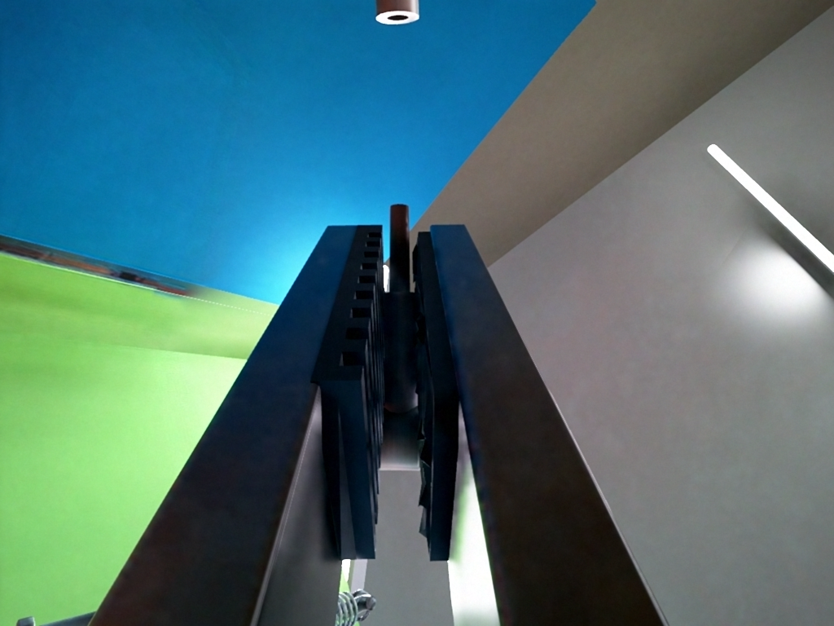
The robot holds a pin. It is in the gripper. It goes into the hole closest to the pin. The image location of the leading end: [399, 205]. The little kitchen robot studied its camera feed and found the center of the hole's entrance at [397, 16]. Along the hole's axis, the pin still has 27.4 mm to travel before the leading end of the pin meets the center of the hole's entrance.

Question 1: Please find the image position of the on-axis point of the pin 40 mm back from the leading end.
[400, 450]
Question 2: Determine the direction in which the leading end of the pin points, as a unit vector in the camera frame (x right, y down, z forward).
[-0.01, -1.00, 0.06]
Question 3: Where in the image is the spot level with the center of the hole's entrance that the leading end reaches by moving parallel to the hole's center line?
[398, 10]
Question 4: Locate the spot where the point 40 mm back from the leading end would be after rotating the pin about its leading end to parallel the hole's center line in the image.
[400, 414]
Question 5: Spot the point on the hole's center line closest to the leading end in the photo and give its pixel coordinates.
[399, 203]
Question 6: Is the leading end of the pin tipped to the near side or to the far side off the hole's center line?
far side
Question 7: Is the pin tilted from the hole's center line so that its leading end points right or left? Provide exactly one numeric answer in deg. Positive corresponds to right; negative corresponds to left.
0
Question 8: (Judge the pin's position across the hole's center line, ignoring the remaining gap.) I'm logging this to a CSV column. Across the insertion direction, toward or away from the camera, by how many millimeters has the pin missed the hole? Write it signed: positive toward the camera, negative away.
2.6
